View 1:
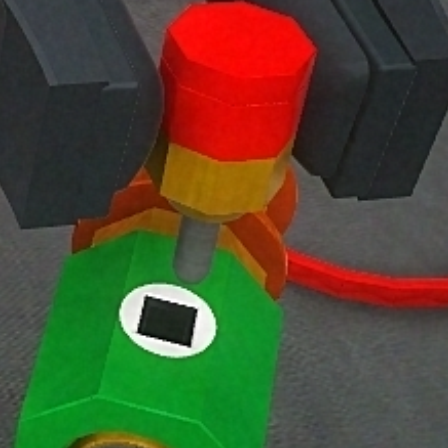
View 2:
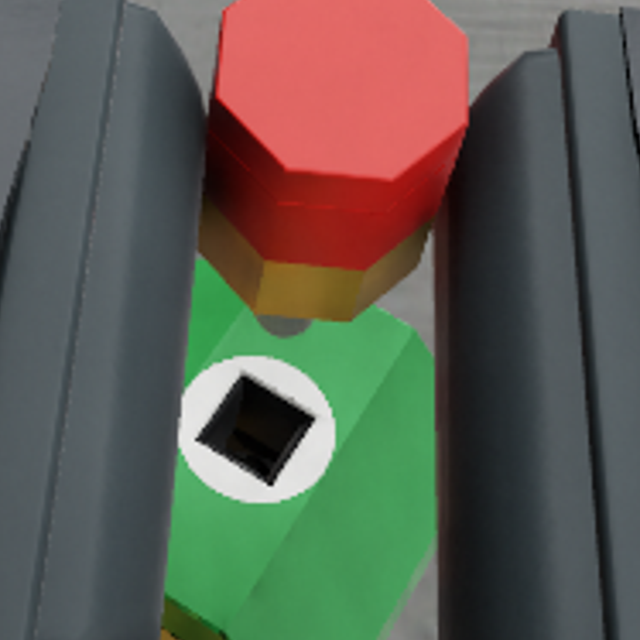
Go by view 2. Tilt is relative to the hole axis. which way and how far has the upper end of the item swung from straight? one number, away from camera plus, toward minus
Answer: -7°
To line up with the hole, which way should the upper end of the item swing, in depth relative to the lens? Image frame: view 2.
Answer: Away from the lens
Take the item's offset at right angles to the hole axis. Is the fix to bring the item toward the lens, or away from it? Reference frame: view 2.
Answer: Toward the lens, 2.9 mm.
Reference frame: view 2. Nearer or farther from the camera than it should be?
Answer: farther
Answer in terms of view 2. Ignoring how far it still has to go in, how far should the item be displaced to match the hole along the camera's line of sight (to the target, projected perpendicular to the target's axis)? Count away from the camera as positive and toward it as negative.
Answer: -2.9 mm
